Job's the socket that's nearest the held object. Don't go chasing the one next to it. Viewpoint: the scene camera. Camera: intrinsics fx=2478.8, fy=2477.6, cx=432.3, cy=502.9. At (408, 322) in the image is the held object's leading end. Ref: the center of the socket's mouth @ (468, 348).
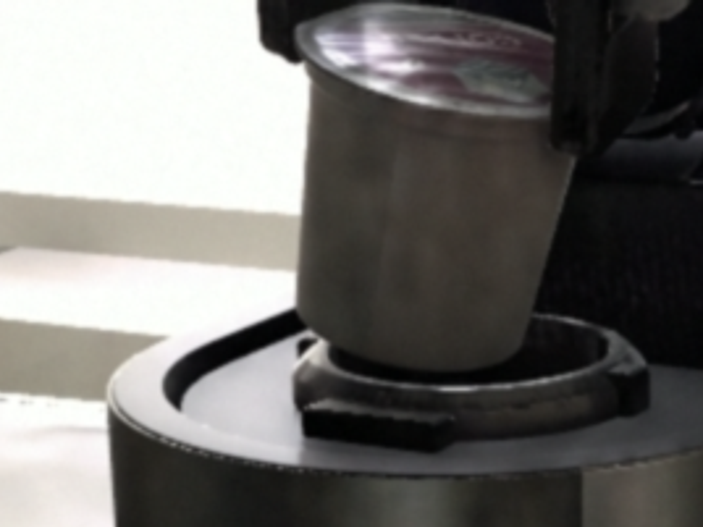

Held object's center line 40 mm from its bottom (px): (450, 86)
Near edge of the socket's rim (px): (471, 385)
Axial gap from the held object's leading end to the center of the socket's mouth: 5.7 mm
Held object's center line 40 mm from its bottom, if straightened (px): (400, 72)
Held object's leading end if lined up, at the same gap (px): (467, 314)

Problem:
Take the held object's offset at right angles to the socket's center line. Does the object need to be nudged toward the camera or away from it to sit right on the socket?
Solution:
Away from it

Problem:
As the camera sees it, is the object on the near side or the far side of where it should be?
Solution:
the near side

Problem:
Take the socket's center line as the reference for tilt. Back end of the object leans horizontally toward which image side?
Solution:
Right

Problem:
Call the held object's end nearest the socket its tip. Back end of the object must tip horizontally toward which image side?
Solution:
Left

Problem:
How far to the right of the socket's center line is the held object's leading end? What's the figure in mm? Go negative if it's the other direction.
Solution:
-9.5

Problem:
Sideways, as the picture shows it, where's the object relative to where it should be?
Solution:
Too far left

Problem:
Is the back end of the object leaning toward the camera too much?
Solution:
Yes
